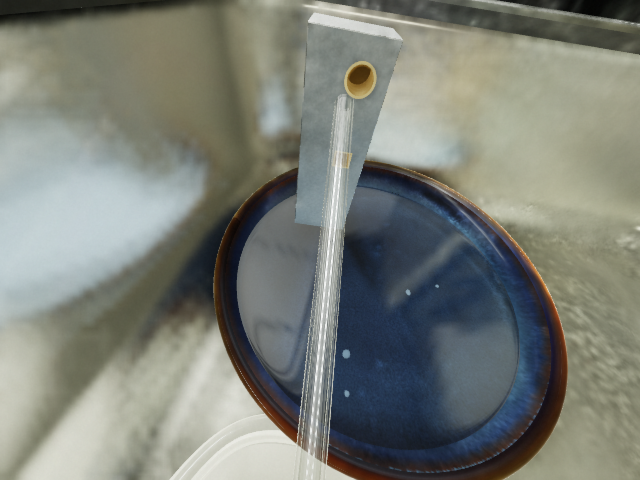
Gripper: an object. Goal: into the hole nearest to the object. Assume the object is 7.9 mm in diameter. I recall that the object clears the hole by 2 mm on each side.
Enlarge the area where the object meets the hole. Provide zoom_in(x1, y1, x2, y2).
zoom_in(300, 30, 410, 140)
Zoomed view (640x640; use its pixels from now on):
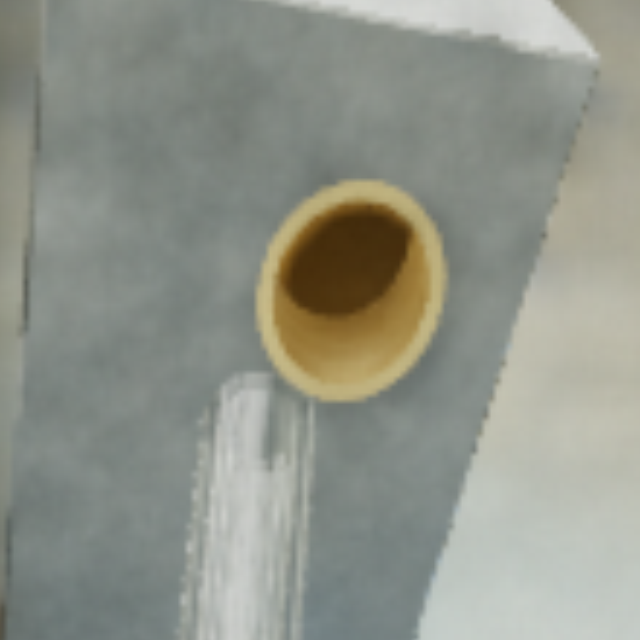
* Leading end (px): [259, 422]
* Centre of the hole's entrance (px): [350, 296]
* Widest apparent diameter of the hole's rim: 188 px
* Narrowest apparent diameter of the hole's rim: 153 px
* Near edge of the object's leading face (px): [250, 370]
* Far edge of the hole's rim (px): [355, 383]
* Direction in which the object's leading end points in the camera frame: [0.11, -0.95, 0.31]
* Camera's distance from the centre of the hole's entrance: 12.3 cm
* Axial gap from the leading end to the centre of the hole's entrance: 18.0 mm
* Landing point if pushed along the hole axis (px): [258, 336]
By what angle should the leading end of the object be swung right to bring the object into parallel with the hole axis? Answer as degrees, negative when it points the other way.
-7
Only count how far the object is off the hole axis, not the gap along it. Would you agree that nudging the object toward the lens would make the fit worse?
No
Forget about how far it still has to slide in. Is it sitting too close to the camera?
No
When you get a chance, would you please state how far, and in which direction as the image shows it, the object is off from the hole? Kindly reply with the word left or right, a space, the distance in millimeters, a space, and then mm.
left 7.2 mm
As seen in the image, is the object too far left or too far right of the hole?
Too far left
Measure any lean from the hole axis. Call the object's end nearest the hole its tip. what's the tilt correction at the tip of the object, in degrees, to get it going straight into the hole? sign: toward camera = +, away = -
-21°
